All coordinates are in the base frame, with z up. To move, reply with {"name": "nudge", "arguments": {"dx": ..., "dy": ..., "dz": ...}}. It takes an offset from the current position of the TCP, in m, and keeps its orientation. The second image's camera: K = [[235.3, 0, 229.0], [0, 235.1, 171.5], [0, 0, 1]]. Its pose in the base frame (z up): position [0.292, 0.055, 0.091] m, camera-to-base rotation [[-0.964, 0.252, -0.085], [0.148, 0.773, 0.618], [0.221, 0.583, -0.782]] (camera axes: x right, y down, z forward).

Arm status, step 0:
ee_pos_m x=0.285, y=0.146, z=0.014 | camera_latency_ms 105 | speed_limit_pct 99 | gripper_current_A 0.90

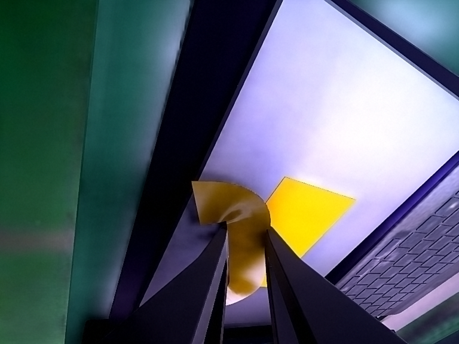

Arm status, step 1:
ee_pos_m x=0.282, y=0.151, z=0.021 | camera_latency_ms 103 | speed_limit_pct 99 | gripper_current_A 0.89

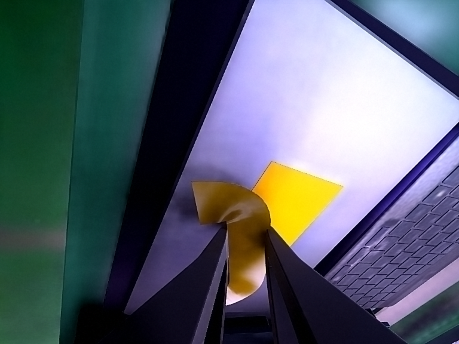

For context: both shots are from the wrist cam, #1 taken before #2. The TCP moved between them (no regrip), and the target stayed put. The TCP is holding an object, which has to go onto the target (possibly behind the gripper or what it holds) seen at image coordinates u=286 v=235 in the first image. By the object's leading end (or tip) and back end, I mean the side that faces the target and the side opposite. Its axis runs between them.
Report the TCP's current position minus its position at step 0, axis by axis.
x=-0.003, y=0.005, z=0.007

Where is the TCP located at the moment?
x=0.282, y=0.151, z=0.021

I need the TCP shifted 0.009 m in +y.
{"name": "nudge", "arguments": {"dx": 0.000, "dy": 0.009, "dz": 0.000}}
